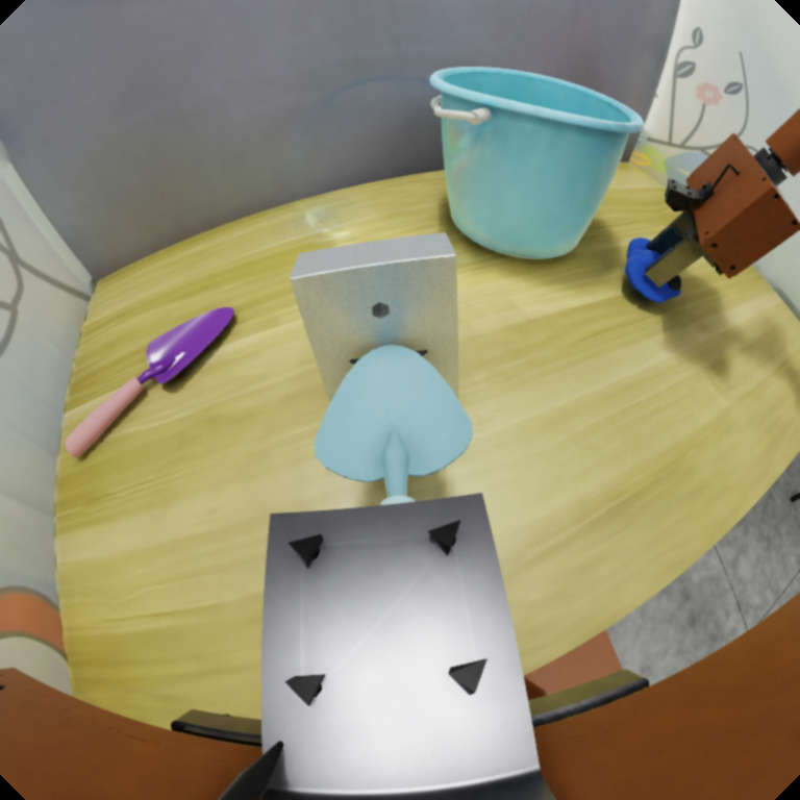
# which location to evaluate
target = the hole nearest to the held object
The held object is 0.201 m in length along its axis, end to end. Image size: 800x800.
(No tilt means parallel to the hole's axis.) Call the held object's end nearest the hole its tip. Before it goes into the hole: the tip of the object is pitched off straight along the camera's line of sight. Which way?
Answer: Toward the lens
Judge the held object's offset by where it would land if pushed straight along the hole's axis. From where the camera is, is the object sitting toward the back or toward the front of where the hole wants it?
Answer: front
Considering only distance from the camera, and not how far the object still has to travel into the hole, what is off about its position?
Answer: It is too close to the camera
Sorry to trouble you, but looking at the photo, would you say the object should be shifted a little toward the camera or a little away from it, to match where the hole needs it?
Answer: away
